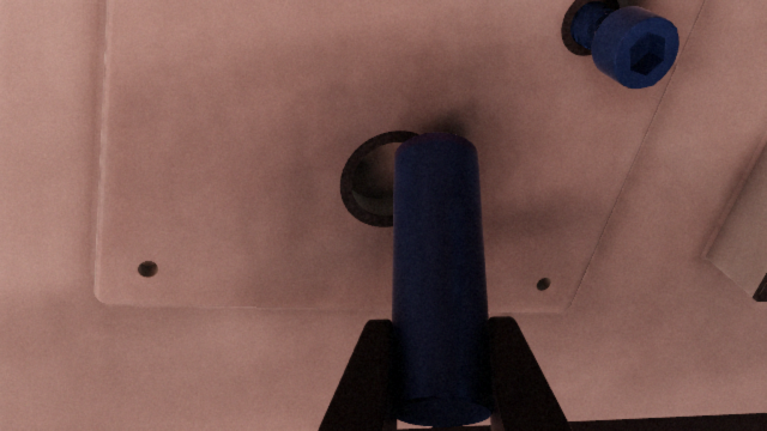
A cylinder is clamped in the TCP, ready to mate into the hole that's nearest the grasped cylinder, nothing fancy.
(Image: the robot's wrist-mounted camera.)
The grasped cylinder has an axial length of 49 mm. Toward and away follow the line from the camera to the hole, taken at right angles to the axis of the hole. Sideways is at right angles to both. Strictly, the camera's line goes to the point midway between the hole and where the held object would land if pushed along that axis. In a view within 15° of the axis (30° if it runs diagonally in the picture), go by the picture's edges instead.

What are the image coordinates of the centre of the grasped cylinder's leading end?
(436, 156)
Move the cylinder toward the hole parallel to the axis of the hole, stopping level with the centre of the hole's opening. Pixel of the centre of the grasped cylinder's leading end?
(425, 141)
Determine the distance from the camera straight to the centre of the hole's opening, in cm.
13.9 cm
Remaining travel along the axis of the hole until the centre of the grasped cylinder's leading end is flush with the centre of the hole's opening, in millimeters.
7 mm
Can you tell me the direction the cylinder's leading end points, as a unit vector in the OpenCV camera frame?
[0.02, -0.85, 0.52]
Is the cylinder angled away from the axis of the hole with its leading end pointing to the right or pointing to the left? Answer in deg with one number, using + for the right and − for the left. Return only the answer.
+27
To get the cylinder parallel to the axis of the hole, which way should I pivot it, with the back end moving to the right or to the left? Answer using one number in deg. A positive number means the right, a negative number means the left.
+27
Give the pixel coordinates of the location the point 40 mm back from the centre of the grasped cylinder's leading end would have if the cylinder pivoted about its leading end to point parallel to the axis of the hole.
(528, 277)
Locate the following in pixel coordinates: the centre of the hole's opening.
(393, 180)
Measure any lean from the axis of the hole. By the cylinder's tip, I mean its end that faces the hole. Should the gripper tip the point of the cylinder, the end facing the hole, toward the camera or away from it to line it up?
Away from it
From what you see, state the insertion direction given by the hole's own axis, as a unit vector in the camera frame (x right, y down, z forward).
[-0.27, -0.51, 0.82]
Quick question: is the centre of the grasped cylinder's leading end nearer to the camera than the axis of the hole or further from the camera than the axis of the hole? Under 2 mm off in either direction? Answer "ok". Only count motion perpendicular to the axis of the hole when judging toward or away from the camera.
nearer
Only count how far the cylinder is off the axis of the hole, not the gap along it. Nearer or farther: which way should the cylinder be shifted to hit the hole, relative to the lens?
Farther
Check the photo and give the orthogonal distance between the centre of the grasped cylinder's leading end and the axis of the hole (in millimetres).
10 mm
